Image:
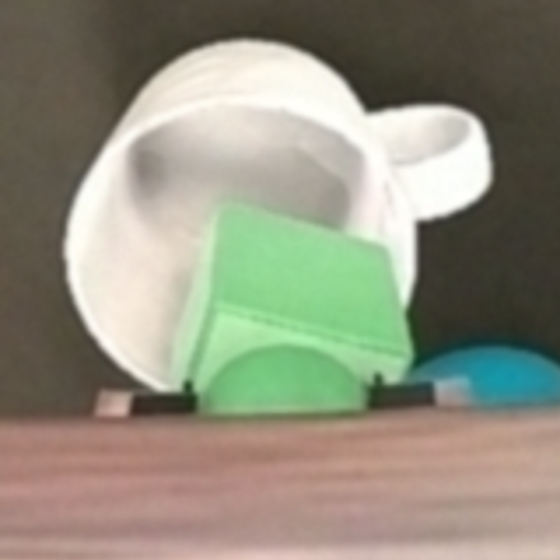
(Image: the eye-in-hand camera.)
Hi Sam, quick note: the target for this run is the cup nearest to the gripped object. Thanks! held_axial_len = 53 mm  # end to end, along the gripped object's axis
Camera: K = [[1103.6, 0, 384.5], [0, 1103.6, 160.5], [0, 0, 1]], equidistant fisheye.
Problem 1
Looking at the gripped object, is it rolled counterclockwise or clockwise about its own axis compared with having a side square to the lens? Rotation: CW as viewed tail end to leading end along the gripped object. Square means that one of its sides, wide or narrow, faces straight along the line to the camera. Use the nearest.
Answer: Clockwise

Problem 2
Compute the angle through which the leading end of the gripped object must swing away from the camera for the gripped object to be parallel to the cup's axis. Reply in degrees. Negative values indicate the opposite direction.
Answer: 0

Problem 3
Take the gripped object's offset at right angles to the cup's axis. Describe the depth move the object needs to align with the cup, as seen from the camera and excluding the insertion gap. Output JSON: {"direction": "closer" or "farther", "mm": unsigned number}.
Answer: {"direction": "closer", "mm": 6.0}

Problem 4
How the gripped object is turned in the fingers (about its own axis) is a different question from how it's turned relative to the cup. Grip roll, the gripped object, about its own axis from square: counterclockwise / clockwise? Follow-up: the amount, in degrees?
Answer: Clockwise, 20°
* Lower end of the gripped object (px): (280, 296)
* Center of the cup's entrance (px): (242, 264)
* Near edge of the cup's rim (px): (243, 104)
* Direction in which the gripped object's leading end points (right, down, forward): [-0.10, -0.40, 0.91]
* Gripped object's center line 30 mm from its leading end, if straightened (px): (283, 393)
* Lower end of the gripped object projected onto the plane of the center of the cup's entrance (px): (280, 294)
